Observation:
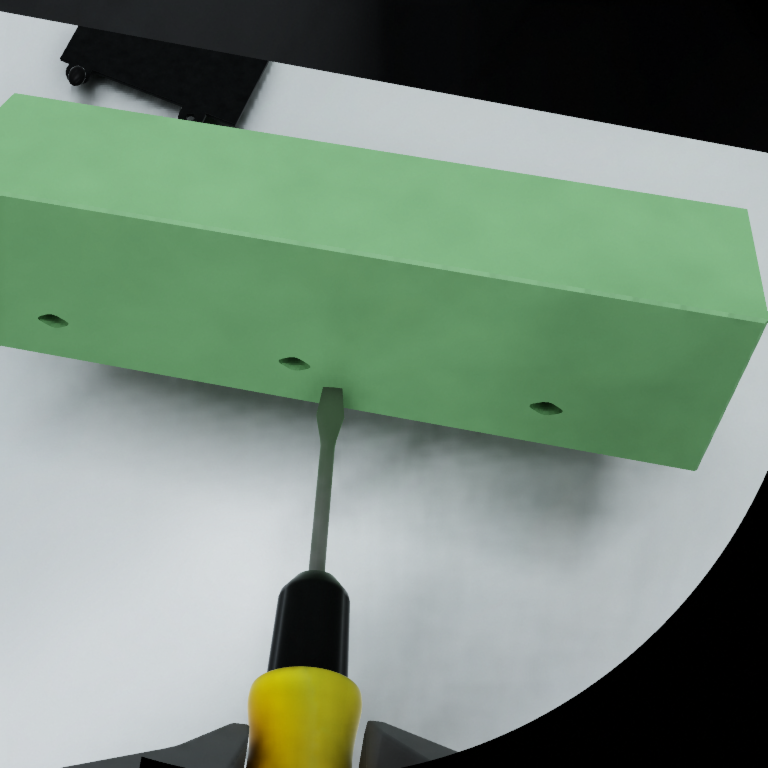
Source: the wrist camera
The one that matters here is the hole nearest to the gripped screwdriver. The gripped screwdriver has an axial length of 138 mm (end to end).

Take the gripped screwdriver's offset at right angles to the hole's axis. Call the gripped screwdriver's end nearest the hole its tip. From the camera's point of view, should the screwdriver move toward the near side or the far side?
Toward the near side.
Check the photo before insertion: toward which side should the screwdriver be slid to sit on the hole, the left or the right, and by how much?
The left, 9.0 mm
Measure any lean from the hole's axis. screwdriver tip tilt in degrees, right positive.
-9
